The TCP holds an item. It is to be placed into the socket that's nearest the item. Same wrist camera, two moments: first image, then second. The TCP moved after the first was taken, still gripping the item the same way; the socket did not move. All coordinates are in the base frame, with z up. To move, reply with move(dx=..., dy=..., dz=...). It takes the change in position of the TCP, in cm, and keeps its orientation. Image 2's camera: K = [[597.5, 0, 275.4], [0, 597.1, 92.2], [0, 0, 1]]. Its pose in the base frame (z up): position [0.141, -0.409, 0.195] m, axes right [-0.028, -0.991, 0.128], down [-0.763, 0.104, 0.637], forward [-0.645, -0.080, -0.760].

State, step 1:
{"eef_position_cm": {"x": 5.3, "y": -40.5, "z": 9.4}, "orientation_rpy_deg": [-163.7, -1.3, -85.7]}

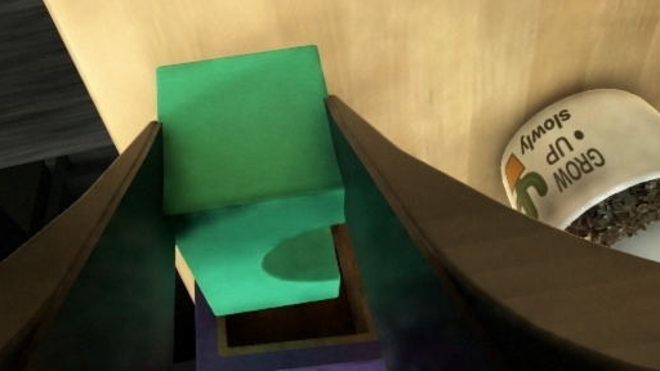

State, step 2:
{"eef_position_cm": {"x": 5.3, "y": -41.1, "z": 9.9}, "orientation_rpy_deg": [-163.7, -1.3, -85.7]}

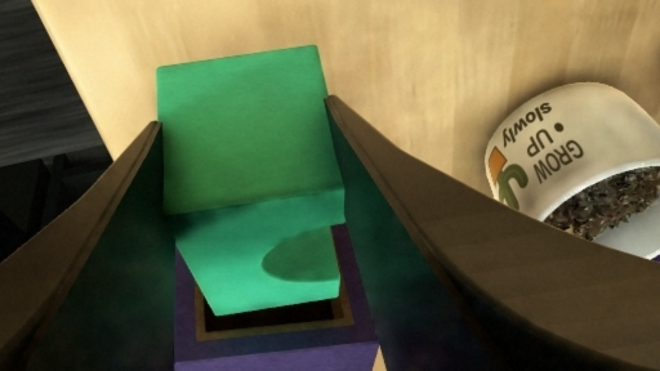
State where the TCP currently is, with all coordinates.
{"x": 5.3, "y": -41.1, "z": 9.9}
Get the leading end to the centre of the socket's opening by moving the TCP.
move(dx=-0.9, dy=0.1, dz=0.0)
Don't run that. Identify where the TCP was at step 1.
{"x": 5.3, "y": -40.5, "z": 9.4}
